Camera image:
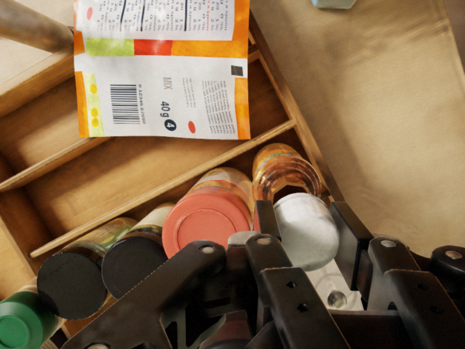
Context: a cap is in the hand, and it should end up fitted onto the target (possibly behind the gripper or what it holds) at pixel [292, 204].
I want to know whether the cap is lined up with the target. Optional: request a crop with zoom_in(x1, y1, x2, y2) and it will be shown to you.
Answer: zoom_in(230, 150, 340, 260)
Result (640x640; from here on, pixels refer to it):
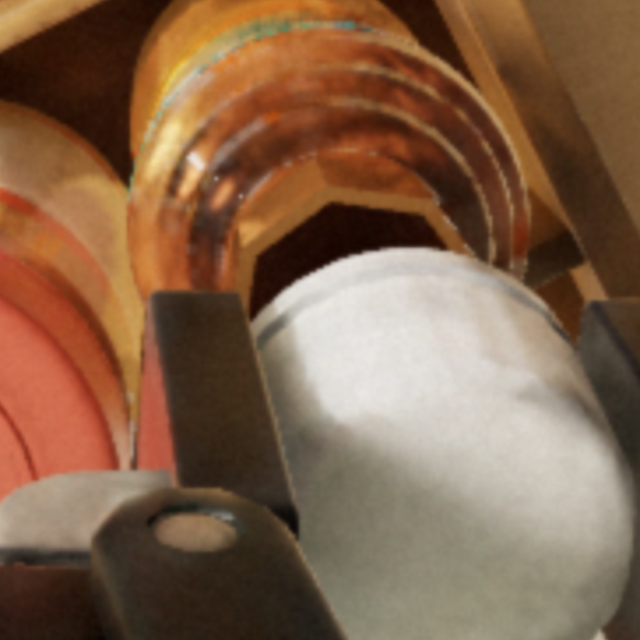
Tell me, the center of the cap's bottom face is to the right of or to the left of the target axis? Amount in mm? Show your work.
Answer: Leading end at (398, 422), target at (359, 316)
Gap along the axis ≈ 22.7 mm
Pushed straight on, it lands at (372, 353)
Its miss has a component of 14.2 px right
Scale that way ≈ 11.32 px/mm
Offset = 14.2 / 11.32 = 1.3 mm
Answer: Right, 1.3 mm
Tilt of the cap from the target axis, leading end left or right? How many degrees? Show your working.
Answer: Leading end at (398, 422)
20 mm back along its center line: (446, 545)
If it were straight, that would be at (427, 500)
The difference has a component of 21.2 px right
At about 14.45 px/mm, that's 21.2 / 14.45 = 1.5 mm
Its back end leans asin(1.5 / 20) = 4° that way, so its leading end points left
Answer: Left, 4°
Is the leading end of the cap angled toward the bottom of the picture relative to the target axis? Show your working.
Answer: Leading end at (398, 422)
20 mm back along its center line: (446, 545)
If it were straight, that would be at (427, 500)
The difference has a component of 45.5 px toward the bottom of the picture
At about 13.85 px/mm, that's 45.5 / 13.85 = 3.3 mm
Its back end leans asin(3.3 / 20) = 9° that way, so its leading end points toward the top of the picture
Answer: No
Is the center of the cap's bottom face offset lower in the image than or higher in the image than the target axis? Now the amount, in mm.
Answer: Lower, 3.3 mm
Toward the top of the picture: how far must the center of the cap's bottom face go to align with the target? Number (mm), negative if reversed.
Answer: 3.3
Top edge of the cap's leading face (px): (409, 246)
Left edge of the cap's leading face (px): (211, 425)
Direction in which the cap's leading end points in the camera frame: [0.00, -0.31, 0.95]
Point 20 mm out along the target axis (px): (380, 372)
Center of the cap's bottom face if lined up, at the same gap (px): (383, 381)
